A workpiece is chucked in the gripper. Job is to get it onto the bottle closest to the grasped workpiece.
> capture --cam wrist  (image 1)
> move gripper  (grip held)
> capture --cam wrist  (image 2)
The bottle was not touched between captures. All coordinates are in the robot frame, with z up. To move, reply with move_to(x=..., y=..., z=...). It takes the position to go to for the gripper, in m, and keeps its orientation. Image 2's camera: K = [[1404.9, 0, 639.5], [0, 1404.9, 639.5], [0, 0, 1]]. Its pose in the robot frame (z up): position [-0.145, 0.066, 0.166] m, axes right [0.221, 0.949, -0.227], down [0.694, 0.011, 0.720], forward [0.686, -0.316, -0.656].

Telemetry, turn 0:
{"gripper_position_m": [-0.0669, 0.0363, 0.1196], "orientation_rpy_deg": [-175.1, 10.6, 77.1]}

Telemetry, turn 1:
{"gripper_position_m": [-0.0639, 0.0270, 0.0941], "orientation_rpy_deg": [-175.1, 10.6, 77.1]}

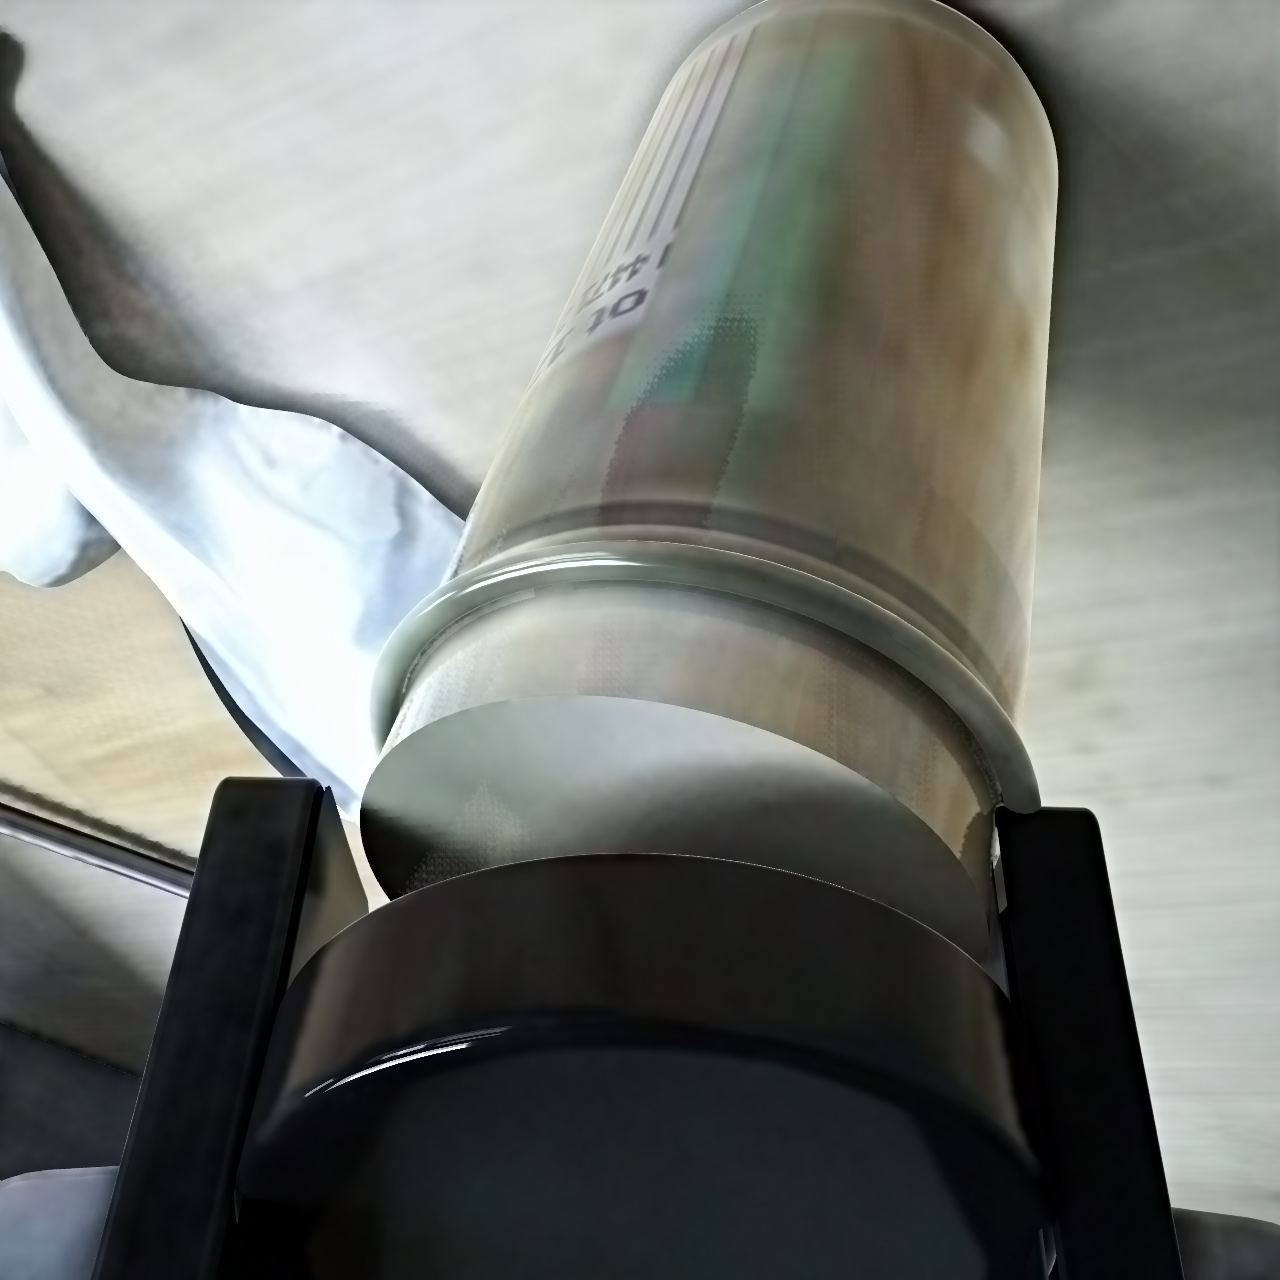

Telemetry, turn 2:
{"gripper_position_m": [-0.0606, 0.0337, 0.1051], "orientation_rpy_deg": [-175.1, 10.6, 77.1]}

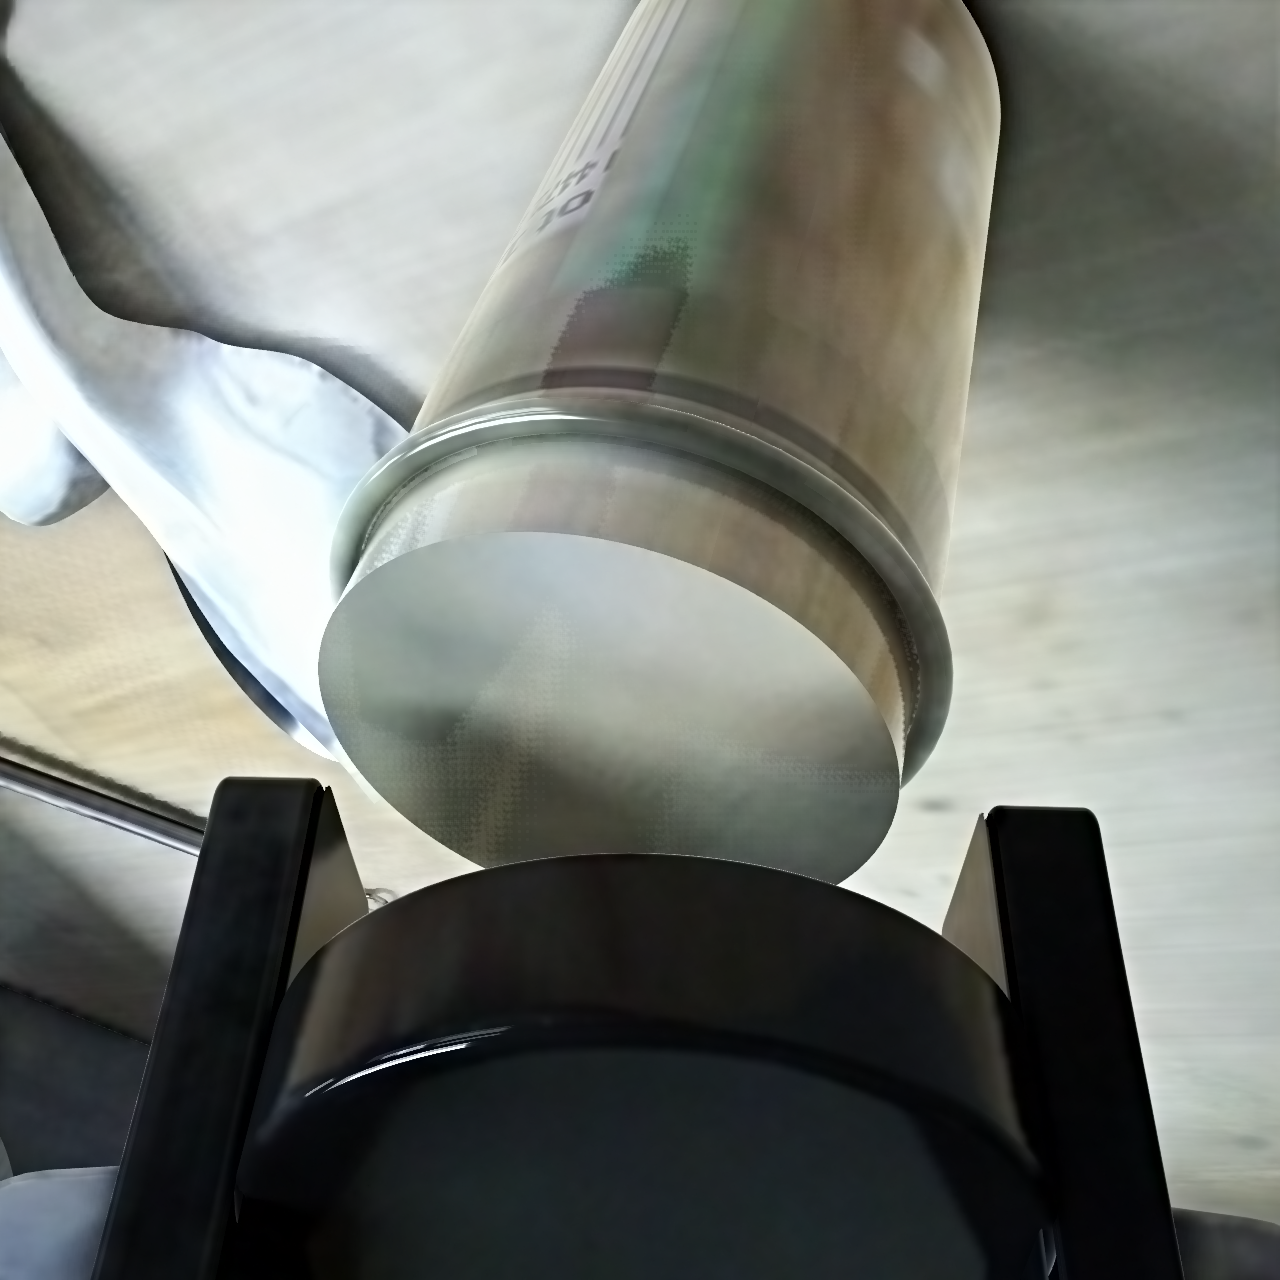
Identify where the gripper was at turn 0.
[-0.0669, 0.0363, 0.1196]

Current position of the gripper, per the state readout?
[-0.0606, 0.0337, 0.1051]
